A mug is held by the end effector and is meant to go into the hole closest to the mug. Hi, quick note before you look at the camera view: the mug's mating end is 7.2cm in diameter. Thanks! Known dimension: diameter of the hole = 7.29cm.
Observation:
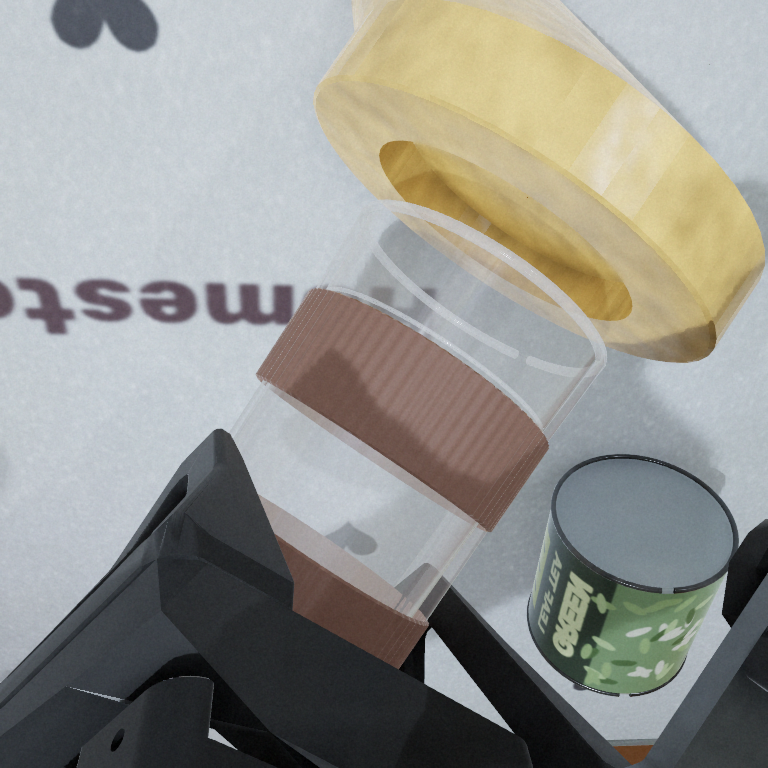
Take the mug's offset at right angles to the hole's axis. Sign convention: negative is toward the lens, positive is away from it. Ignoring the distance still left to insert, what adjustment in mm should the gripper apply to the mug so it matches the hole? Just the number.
-4.5
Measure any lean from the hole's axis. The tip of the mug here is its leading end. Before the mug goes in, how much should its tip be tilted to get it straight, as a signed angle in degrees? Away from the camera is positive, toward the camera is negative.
-5°
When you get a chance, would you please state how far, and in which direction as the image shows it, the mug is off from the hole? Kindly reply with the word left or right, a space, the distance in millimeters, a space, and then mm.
right 3.3 mm
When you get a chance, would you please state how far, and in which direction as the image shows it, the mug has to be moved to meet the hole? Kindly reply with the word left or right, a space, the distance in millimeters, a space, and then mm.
left 3.3 mm
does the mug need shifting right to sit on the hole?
no
